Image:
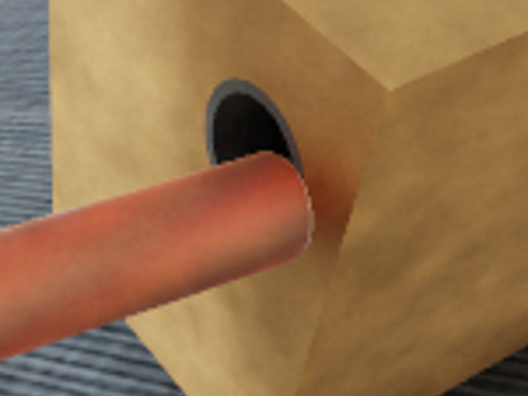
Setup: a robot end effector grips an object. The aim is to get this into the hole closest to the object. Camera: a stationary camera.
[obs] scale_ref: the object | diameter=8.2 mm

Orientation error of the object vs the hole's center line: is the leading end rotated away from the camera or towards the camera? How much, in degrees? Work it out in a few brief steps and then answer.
Leading end at [281, 205]
10 mm back along its center line: [163, 243]
If it were straight, that would be at [169, 257]
The difference has a component of 1.0 px away from the camera
At about 6.27 px/mm, that's 1.0 / 6.27 = 0.2 mm
Its rear end leans asin(0.2 / 10) = 1° that way, so its leading end points towards the camera
So: towards, 1 degree

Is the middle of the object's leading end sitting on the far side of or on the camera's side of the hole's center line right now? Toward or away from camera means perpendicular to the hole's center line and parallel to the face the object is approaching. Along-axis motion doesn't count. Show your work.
Leading end at [281, 205], hole at [252, 159]
Gap along the axis ≈ 2.7 mm
Pushed straight in, it lands at [309, 192]
Its miss has a component of 41.3 px towards the camera
Scale that way ≈ 7.33 px/mm
Offset = 41.3 / 7.33 = 5.6 mm
So: camera's side

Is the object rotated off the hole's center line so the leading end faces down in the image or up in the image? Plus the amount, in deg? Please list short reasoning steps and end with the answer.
Leading end at [281, 205]
10 mm back along its center line: [163, 243]
If it were straight, that would be at [169, 257]
The difference has a component of 14.9 px up in the image
At about 14.29 px/mm, that's 14.9 / 14.29 = 1.0 mm
Its rear end leans asin(1.0 / 10) = 6° that way, so its leading end points down in the image
So: down, 6 degrees

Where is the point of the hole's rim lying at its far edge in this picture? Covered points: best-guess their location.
[221, 175]

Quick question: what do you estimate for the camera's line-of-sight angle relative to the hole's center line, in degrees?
58 degrees

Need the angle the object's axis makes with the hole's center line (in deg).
6 degrees
